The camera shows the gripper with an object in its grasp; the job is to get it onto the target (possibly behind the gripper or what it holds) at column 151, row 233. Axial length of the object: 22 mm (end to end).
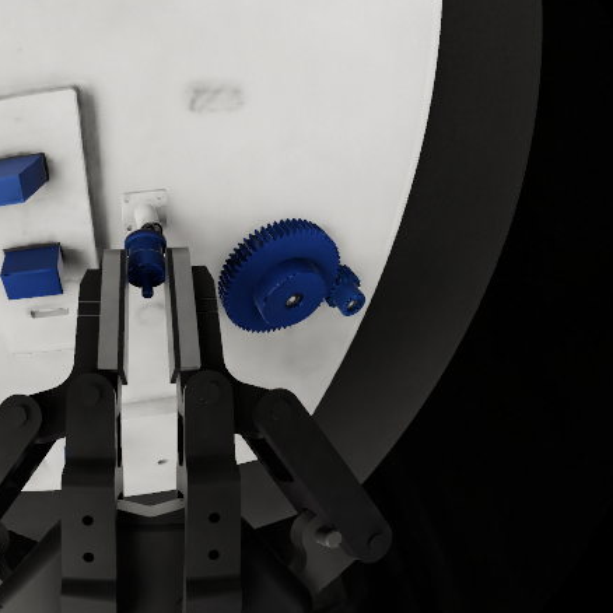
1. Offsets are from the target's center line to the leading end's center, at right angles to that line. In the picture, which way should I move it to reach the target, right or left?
right
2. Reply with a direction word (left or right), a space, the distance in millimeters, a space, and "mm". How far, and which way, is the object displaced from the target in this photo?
left 3.0 mm
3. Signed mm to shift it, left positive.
-3.0 mm
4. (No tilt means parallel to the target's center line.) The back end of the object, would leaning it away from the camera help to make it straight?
No
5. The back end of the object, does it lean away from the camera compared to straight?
Yes
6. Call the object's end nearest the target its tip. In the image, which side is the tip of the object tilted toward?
Right
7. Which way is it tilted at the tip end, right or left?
right
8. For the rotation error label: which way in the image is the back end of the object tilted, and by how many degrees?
Left, 10°
